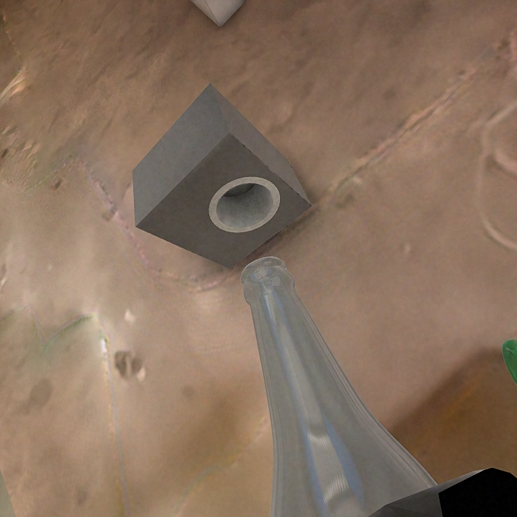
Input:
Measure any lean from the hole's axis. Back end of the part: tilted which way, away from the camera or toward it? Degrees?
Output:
Away from the camera, 2.6°
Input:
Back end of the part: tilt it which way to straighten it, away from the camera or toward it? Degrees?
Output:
Toward the camera, 2.6°
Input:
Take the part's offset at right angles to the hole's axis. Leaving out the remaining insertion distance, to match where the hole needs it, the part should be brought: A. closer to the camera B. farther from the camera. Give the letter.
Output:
A
